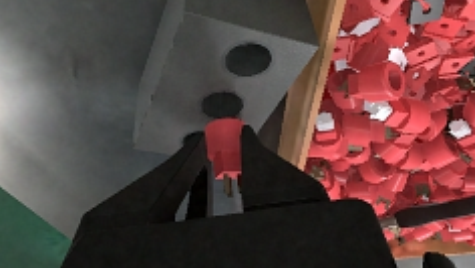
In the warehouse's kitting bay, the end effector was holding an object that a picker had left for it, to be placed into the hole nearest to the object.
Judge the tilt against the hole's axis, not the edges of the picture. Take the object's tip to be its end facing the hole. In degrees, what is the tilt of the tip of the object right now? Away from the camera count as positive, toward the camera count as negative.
-15°
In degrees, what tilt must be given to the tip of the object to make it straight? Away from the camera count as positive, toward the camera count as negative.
+15°
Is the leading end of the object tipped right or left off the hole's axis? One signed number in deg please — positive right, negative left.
-2
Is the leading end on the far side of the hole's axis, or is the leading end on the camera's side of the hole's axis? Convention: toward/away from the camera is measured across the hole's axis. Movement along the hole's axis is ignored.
far side
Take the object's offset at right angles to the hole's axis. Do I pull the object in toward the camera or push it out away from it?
Pull it in toward the camera, 8.0 mm.
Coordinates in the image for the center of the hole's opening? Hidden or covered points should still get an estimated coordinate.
(222, 105)
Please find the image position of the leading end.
(224, 125)
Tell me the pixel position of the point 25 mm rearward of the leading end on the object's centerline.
(231, 183)
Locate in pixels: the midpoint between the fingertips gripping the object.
(226, 140)
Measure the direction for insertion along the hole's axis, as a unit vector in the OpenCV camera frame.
[-0.06, -0.73, 0.68]
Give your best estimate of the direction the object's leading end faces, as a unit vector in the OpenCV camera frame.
[-0.10, -0.88, 0.46]
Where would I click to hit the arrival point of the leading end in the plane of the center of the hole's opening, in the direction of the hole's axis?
(224, 117)
